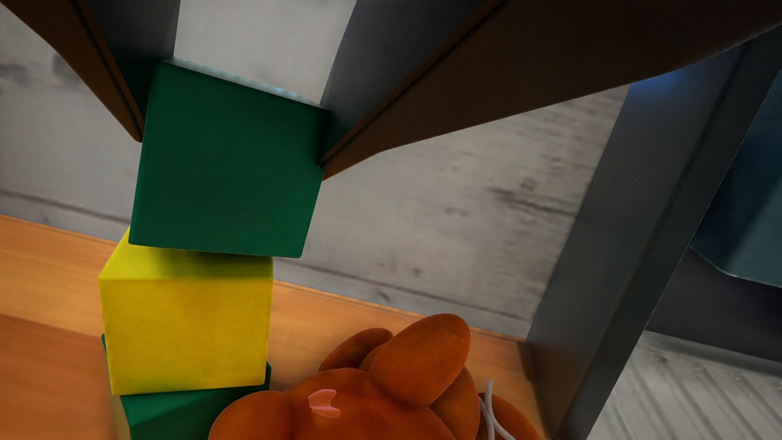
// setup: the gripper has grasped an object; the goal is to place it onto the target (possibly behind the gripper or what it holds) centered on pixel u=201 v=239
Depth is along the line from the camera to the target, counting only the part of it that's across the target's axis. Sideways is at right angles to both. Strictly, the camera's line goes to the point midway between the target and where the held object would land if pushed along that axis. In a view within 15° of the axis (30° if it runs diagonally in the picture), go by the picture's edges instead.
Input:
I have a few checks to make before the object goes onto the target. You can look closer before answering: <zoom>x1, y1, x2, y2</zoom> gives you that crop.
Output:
<zoom>0, 0, 400, 400</zoom>
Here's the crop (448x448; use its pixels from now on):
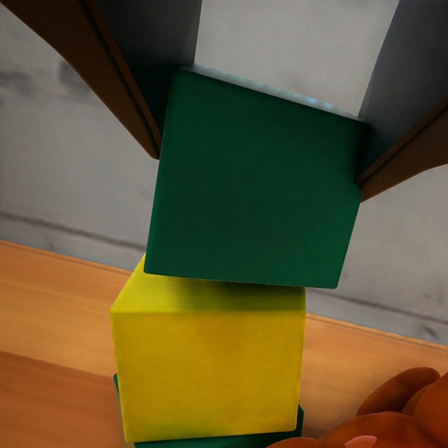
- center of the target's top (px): (225, 268)
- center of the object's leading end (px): (240, 248)
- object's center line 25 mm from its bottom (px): (268, 113)
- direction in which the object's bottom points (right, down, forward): [-0.30, 0.92, 0.26]
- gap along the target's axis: 5.3 mm
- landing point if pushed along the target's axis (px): (240, 273)
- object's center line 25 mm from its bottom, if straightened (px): (242, 110)
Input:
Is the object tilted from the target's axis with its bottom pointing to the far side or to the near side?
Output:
near side
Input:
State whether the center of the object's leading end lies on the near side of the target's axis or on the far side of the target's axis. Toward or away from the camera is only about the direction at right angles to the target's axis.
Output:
near side
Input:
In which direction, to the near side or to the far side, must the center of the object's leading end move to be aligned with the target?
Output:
far side
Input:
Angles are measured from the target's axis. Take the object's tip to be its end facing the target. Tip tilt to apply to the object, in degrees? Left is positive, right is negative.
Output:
-9°
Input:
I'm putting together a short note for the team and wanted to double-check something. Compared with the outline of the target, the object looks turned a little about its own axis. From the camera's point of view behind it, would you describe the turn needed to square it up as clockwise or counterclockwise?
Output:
Clockwise
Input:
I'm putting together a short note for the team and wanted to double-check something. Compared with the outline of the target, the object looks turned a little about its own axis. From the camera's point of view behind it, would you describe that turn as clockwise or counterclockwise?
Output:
Counterclockwise
